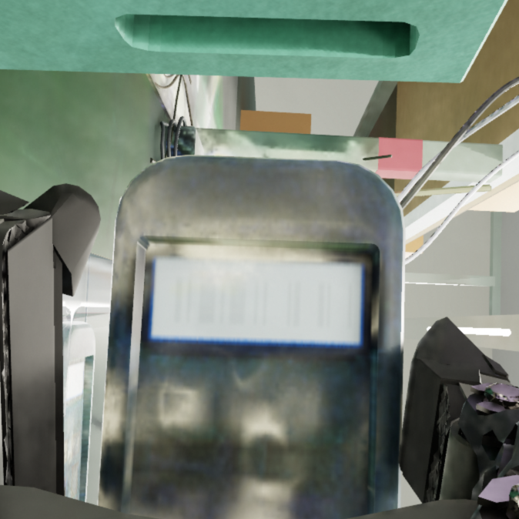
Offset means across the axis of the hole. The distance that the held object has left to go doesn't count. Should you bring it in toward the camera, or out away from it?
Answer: In toward the camera
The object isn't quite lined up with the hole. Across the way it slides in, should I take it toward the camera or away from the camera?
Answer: toward
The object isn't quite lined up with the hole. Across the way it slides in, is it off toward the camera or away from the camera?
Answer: away
